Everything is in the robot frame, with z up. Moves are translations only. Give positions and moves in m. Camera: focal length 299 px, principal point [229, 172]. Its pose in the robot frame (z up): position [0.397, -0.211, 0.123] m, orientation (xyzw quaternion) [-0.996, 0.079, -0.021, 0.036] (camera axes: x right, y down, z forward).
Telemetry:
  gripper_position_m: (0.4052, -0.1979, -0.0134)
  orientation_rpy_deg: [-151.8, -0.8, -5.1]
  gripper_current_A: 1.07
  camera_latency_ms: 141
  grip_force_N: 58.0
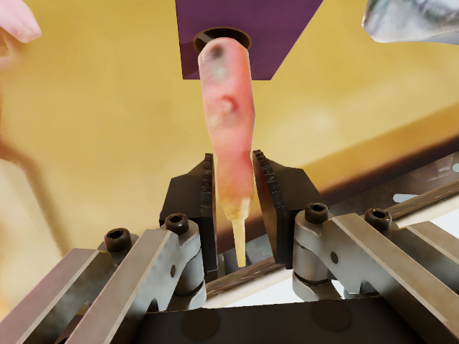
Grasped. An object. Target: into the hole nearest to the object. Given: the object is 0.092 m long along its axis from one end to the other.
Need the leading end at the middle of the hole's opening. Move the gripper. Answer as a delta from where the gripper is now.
(0.0007, 0.0028, -0.0033)
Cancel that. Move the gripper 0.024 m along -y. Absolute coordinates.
(0.4052, -0.2219, -0.0134)
